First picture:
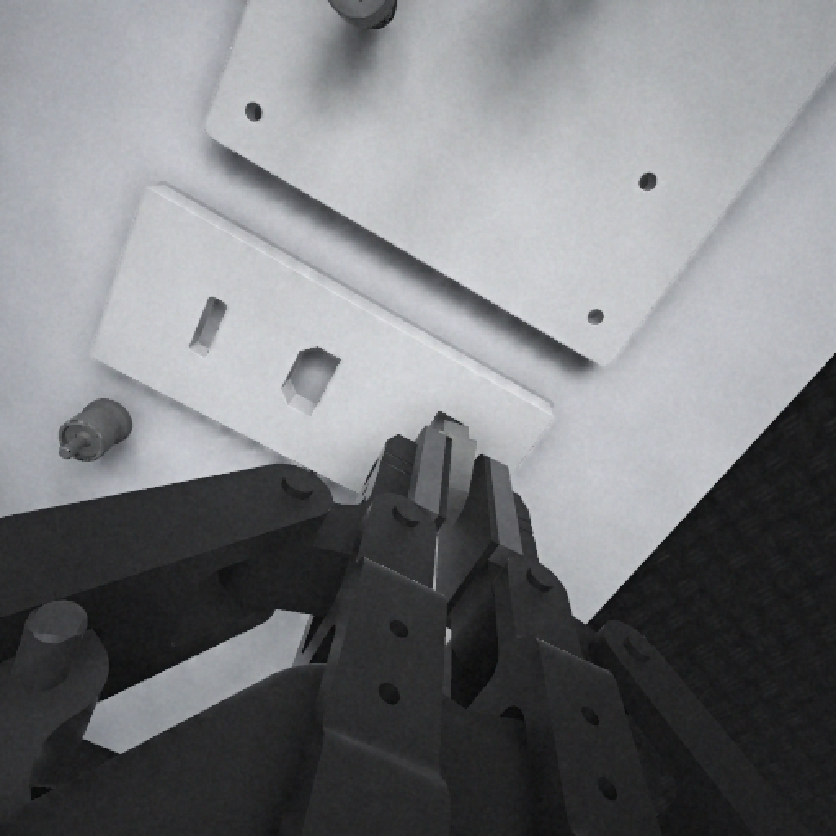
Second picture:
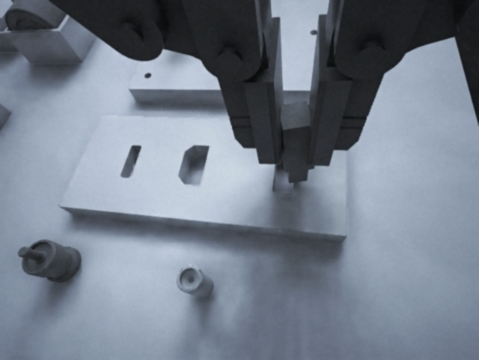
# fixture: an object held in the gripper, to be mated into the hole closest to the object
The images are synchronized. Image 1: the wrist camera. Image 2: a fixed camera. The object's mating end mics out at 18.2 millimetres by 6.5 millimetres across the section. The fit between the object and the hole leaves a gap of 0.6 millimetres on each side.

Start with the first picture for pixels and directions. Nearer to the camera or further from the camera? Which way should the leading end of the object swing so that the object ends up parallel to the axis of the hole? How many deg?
nearer, 1 degree

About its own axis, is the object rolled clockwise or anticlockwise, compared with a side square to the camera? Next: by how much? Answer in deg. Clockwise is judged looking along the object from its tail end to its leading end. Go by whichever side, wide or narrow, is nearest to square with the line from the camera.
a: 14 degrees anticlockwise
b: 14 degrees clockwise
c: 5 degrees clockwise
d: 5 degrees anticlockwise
b

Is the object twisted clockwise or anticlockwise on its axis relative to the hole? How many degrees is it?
anticlockwise, 14 degrees

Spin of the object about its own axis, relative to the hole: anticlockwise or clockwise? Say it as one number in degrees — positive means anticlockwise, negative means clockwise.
14

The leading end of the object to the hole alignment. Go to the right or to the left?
left

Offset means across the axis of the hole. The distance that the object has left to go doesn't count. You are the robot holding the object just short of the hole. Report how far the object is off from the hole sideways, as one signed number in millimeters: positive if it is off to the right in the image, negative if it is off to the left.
+4 mm

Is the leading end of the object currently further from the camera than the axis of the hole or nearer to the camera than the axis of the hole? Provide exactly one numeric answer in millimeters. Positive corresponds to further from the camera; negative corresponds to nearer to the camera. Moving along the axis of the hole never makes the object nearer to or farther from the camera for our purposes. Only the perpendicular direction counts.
0
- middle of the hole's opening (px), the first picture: (433, 446)
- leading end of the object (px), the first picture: (446, 453)
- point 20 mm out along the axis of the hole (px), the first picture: (429, 484)
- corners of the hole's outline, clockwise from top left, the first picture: (438, 410), (464, 424), (427, 479), (403, 467)
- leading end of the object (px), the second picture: (293, 160)
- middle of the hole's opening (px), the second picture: (284, 169)
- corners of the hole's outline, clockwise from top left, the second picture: (277, 147), (296, 148), (292, 193), (272, 191)
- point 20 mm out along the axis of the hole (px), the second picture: (284, 138)
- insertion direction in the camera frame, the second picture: [0.14, 0.47, 0.87]
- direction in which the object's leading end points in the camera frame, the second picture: [0.15, 0.47, 0.87]
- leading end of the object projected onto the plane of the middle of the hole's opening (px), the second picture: (293, 166)
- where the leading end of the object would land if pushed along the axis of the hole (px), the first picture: (446, 446)
